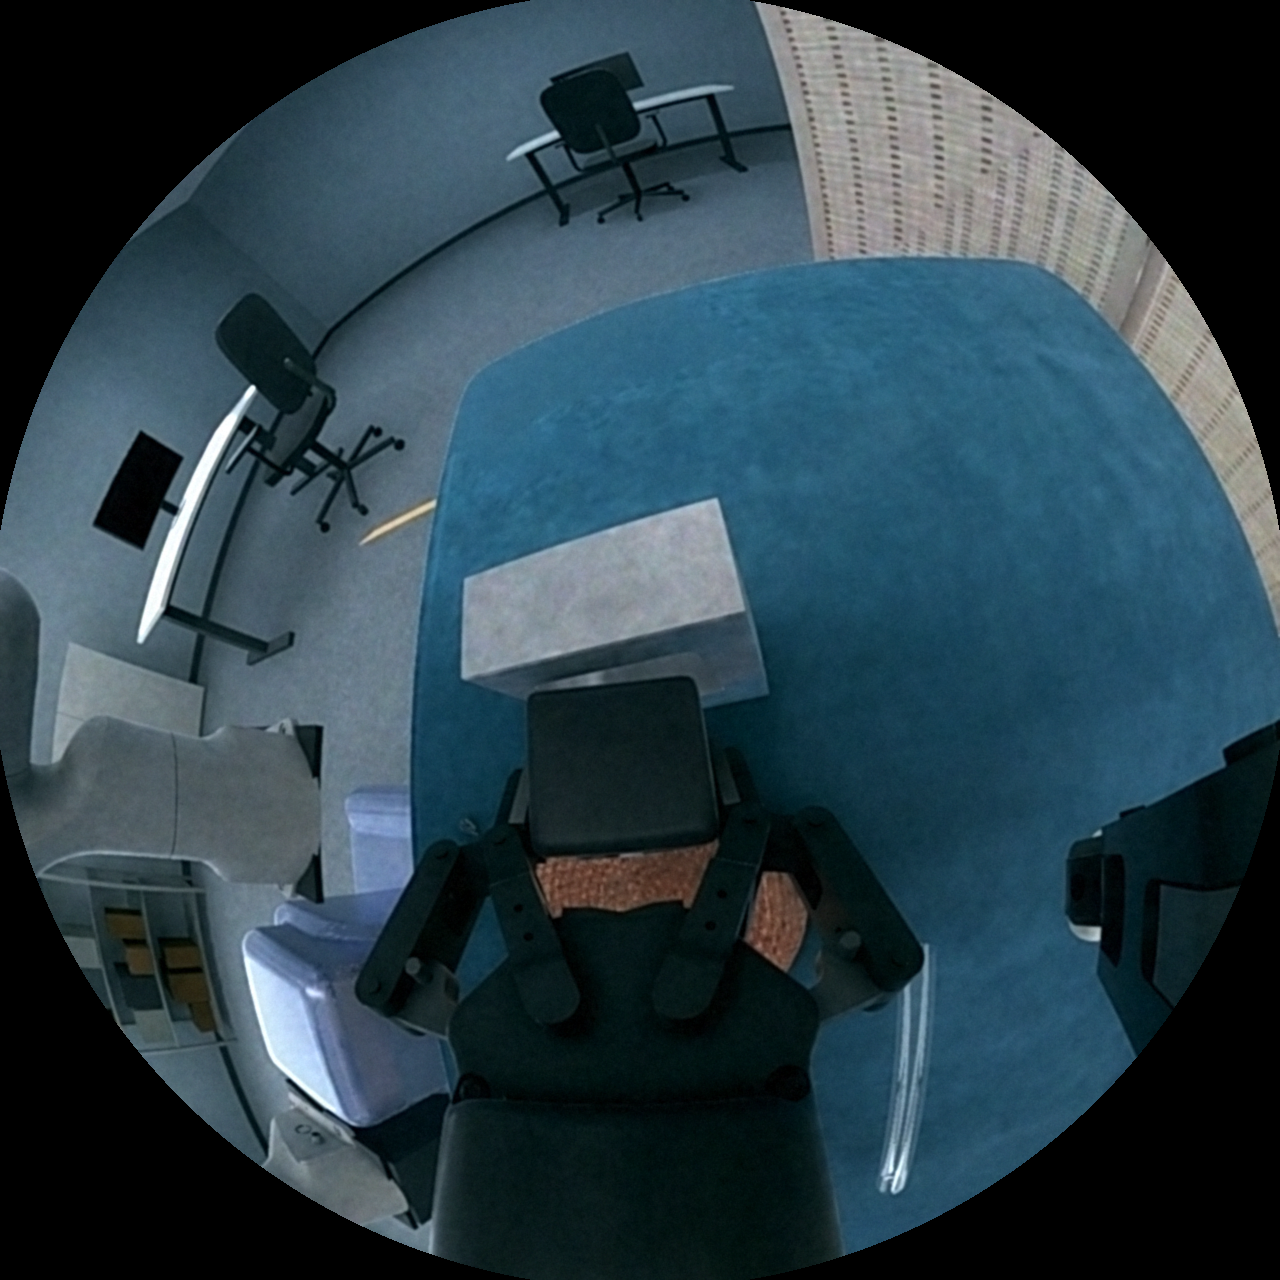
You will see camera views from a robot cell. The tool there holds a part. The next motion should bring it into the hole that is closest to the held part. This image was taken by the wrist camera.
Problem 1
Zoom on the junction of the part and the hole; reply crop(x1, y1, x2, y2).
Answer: crop(380, 510, 770, 900)
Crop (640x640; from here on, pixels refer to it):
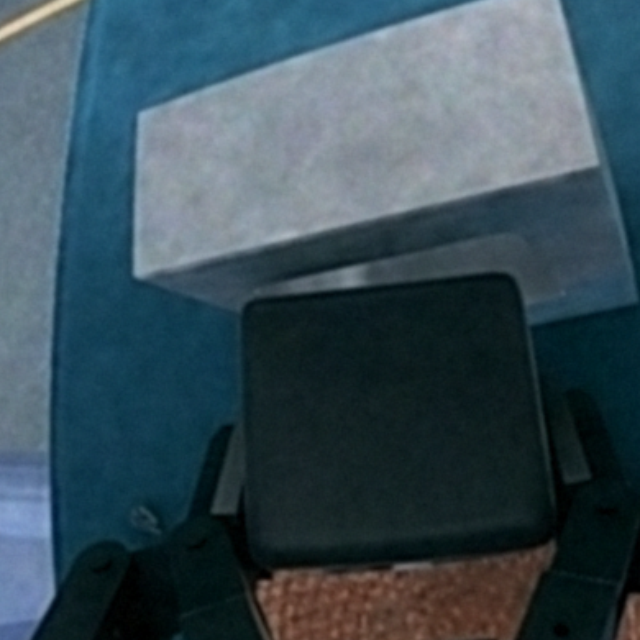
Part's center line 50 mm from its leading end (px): [415, 538]
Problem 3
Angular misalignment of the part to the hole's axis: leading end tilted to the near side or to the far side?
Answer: Far side
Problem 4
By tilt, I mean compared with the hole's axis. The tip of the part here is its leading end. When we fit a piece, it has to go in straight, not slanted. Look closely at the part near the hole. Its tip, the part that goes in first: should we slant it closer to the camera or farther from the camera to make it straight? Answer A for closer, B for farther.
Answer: A
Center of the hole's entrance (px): [426, 294]
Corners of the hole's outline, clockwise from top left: [243, 289], [515, 229], [568, 296], [369, 335]
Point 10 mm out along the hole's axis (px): [431, 335]
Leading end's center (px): [391, 325]
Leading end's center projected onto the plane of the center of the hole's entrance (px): [388, 299]
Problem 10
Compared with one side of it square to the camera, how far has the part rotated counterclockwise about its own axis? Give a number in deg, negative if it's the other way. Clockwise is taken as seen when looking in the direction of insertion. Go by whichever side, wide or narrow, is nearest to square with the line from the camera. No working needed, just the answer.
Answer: 5
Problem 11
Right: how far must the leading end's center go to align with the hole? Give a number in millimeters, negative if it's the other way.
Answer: 9
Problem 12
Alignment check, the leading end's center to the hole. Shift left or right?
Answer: Right
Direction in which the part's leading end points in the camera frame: [-0.12, -0.89, 0.45]
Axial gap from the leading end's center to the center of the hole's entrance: 6 mm
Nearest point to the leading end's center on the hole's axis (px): [429, 321]
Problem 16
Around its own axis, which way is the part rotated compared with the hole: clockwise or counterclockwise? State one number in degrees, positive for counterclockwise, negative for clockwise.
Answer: -16
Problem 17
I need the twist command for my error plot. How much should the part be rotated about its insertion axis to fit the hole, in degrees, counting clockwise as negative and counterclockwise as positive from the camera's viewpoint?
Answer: 16°
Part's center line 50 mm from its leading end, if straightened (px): [416, 537]
